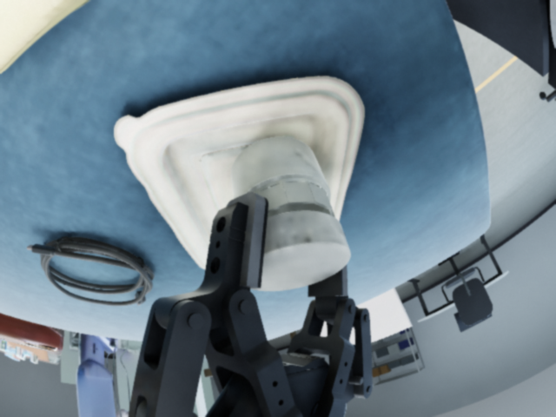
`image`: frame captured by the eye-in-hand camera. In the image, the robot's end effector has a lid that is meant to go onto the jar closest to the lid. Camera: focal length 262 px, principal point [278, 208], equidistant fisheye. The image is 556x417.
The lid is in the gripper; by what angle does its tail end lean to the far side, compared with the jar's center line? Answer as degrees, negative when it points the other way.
1
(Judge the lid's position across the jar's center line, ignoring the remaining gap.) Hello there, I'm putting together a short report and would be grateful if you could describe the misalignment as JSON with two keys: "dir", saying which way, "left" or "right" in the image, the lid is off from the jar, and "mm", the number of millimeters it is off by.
{"dir": "left", "mm": 2.5}
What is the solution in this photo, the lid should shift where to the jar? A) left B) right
B
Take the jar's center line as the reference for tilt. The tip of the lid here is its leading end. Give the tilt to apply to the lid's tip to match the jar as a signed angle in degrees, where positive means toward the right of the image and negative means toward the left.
-2°
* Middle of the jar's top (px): [290, 231]
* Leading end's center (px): [288, 242]
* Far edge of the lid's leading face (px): [294, 262]
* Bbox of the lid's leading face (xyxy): [233, 209, 341, 265]
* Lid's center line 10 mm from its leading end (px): [292, 260]
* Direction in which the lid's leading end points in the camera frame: [-0.18, -0.80, 0.57]
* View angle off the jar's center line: 60°
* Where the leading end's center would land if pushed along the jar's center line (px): [286, 233]
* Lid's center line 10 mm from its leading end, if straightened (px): [293, 260]
